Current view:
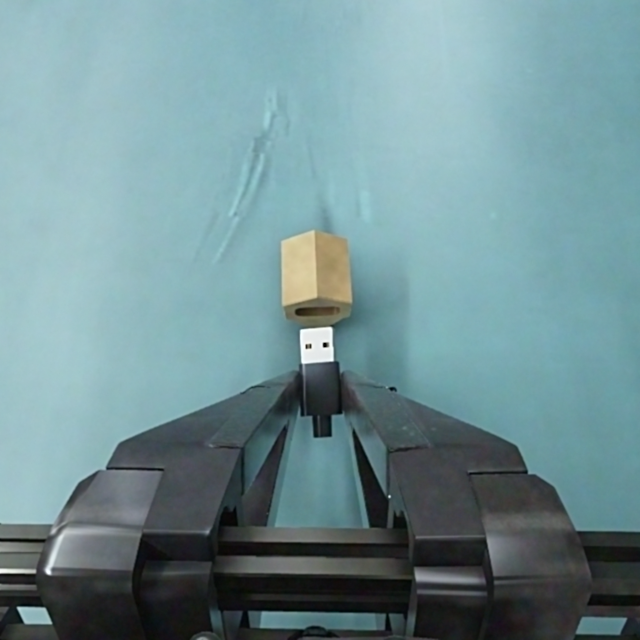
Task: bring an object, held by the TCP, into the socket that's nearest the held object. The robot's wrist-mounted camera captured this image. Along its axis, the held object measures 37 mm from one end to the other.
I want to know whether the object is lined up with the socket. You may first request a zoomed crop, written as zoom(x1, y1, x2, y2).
zoom(180, 250, 440, 510)
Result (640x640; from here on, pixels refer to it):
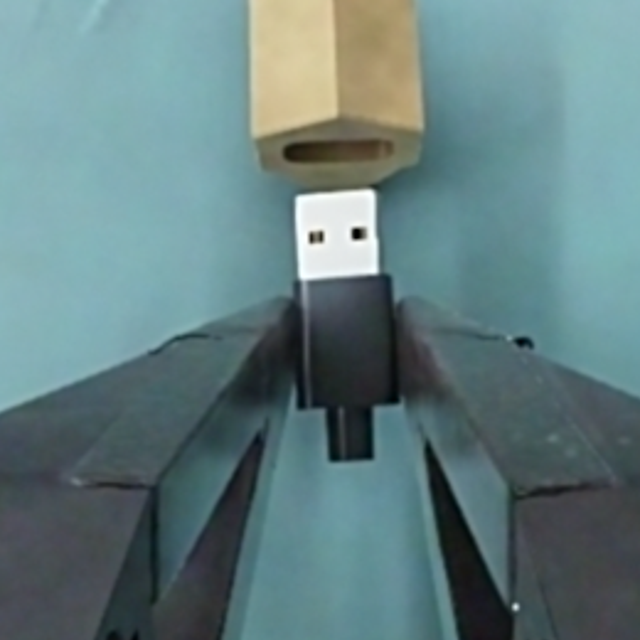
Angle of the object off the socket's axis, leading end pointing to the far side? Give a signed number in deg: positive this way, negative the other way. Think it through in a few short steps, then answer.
If it were straight, the object would be seen about 72° from end-on
It's seen about 77° from end-on
Its tail end leans 77 - 72 = 5° to the far side, so its leading end points to the near side
So: -5
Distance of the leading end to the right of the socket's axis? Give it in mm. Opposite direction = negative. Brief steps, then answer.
Leading end at [338, 197], socket at [338, 151]
Gap along the axis ≈ 9.9 mm
Pushed straight in, it lands at [335, 132]
Its miss has a component of 1.7 px left
Scale that way ≈ 6.68 px/mm
Offset = 1.7 / 6.68 = 0.3 mm
So: -0.3
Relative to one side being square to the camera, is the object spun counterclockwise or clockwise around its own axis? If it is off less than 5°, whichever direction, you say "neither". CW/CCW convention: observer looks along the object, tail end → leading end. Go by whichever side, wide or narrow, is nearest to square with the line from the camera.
counterclockwise
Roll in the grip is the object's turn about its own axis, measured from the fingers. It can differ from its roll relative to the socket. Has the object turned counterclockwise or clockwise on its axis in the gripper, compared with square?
counterclockwise
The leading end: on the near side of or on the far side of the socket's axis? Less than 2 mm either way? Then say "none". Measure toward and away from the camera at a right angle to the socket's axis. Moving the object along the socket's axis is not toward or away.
near side
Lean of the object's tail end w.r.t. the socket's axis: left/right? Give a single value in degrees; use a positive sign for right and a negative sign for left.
1
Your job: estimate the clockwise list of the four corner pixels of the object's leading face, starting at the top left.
[294, 197], [377, 190], [382, 196], [301, 203]
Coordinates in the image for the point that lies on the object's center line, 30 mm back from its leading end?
[349, 409]
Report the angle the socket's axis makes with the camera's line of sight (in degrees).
70°
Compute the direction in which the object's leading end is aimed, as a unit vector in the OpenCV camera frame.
[-0.05, -0.97, 0.24]
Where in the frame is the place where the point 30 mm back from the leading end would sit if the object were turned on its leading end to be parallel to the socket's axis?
[346, 407]
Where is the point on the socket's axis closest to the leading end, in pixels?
[340, 213]
